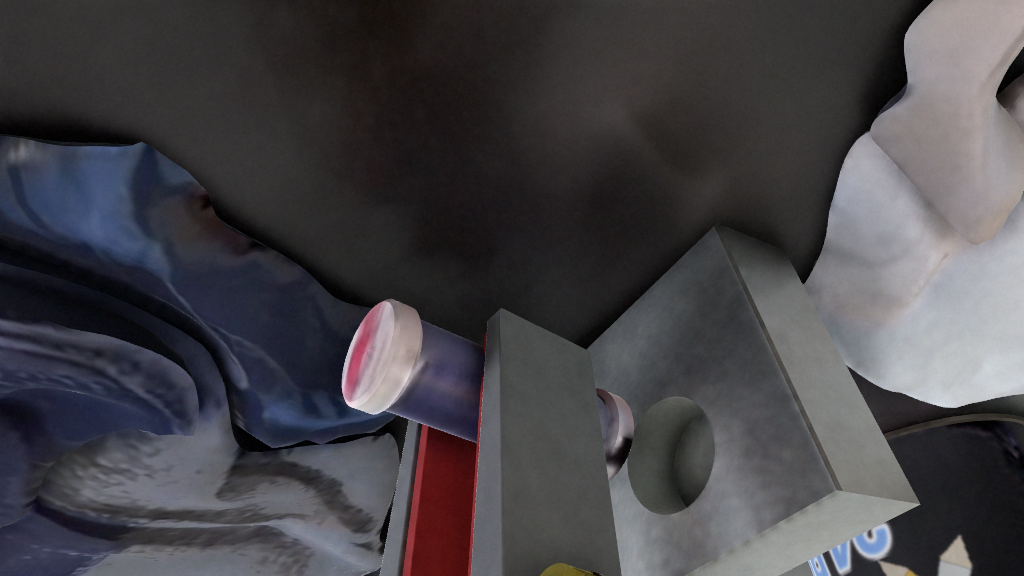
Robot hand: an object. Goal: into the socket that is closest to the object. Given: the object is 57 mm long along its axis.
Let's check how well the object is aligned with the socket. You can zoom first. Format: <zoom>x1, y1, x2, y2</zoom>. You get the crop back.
<zoom>210, 16, 770, 576</zoom>
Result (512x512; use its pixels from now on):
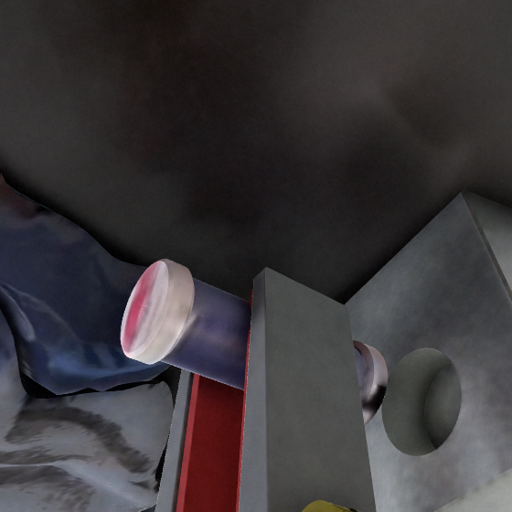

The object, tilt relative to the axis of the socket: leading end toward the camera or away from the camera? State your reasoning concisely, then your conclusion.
If it were straight, the object would be seen about 52° from end-on
It's seen about 50° from end-on
Its rear end leans 52 - 50 = 2° toward the camera, so its leading end points away from the camera
Answer: Away

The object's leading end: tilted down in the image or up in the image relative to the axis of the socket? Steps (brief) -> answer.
Leading end at (356, 389)
50 mm back along its center line: (174, 335)
If it were straight, that would be at (166, 355)
The difference has a component of 20.8 px up in the image
At about 4.92 px/mm, that's 20.8 / 4.92 = 4.2 mm
Its rear end leans asin(4.2 / 50) = 5° that way, so its leading end points down in the image
Answer: Down

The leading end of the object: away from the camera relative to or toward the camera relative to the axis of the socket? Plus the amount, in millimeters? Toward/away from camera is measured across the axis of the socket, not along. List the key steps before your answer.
Leading end at (356, 389), socket at (418, 401)
Gap along the axis ≈ 12.6 mm
Pushed straight in, it lands at (395, 395)
Its miss has a component of 23.4 px away from the camera
Scale that way ≈ 2.8 px/mm
Offset = 23.4 / 2.8 = 8.4 mm
Answer: Away, 8.4 mm

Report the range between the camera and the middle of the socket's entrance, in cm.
16.8 cm

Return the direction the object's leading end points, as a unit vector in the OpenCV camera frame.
[0.81, 0.32, 0.49]
